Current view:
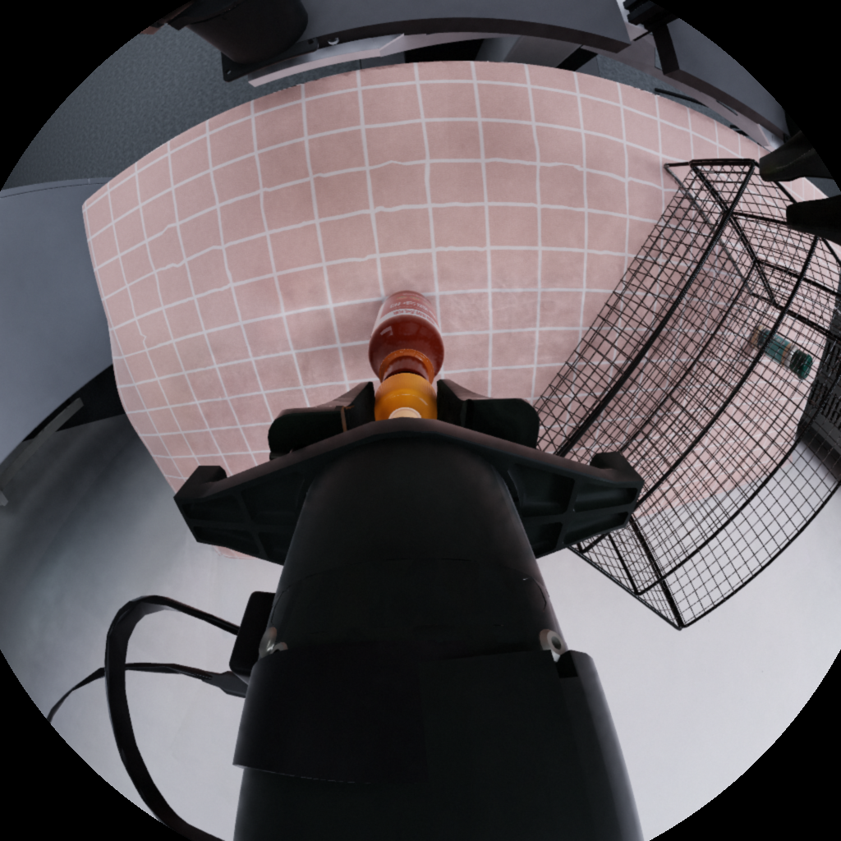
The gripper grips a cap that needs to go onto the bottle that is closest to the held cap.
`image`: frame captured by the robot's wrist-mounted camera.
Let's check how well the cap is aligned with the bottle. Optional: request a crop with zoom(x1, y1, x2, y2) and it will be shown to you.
zoom(360, 340, 460, 440)
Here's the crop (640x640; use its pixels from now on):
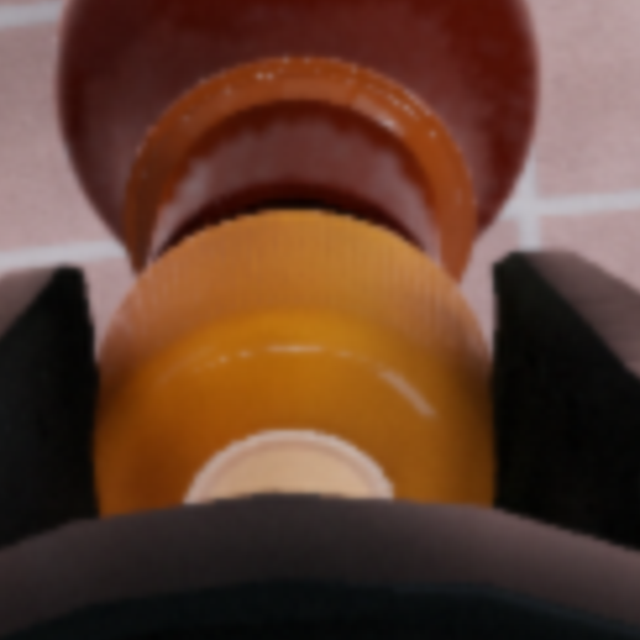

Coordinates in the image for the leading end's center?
x=293, y=393

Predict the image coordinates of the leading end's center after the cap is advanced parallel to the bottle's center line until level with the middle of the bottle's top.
x=294, y=366

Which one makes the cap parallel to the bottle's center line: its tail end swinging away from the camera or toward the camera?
Away

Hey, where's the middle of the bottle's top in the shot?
x=292, y=318

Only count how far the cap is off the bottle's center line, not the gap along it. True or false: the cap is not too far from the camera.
False

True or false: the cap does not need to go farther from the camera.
True

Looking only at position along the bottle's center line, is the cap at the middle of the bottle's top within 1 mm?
No

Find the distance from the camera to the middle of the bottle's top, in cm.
17.2 cm

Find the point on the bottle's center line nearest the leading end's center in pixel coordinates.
x=292, y=344

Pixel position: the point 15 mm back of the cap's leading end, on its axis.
x=295, y=482
